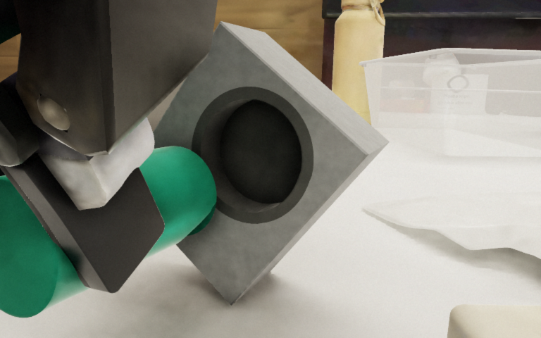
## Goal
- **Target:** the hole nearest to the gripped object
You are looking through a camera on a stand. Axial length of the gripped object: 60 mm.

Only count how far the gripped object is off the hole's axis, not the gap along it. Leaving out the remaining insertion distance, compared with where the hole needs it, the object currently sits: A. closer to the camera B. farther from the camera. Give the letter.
B
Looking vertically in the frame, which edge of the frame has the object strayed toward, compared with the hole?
The bottom edge
